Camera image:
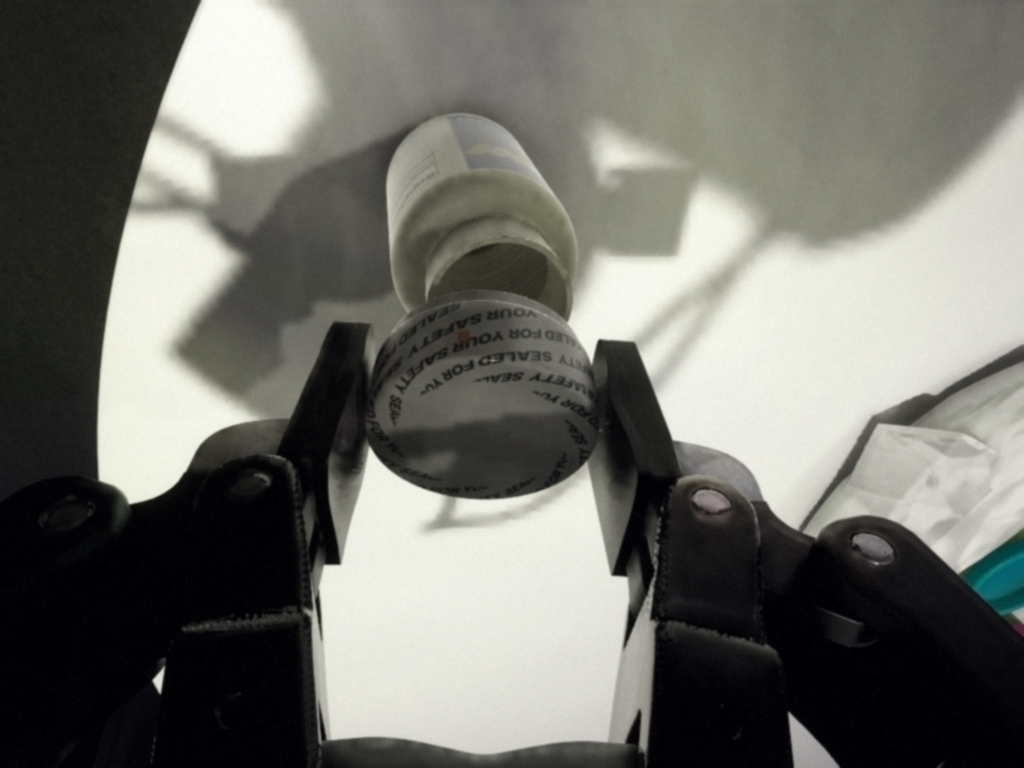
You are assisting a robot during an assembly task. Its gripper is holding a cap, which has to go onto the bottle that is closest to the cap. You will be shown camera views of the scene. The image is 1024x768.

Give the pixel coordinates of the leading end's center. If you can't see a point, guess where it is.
(484, 365)
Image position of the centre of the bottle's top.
(501, 308)
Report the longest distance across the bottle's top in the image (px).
150
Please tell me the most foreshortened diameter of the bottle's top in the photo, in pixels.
130
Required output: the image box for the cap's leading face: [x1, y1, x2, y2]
[384, 288, 583, 425]
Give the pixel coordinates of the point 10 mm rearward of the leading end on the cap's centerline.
(483, 406)
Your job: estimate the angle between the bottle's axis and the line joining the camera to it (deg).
29.8
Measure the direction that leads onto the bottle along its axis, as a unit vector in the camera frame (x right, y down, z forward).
[-0.18, -0.57, 0.80]
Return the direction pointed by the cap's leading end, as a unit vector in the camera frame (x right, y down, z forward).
[0.00, -0.75, 0.66]
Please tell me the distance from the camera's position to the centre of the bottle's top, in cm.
14.3 cm
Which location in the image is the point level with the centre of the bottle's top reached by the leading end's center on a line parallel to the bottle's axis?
(468, 305)
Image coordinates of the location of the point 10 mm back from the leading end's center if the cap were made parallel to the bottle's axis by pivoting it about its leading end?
(492, 396)
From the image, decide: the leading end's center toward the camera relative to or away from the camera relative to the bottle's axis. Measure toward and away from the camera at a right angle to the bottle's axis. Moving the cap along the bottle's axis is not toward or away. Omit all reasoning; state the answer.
toward
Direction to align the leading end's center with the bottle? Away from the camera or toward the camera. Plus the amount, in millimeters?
3 mm away
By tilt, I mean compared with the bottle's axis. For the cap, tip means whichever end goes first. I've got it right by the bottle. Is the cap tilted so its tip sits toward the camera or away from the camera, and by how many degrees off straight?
Tip toward the camera, 10.7°
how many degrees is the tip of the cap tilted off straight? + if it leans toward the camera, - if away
+10.7°
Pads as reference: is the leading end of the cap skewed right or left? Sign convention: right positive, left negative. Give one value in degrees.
0.0
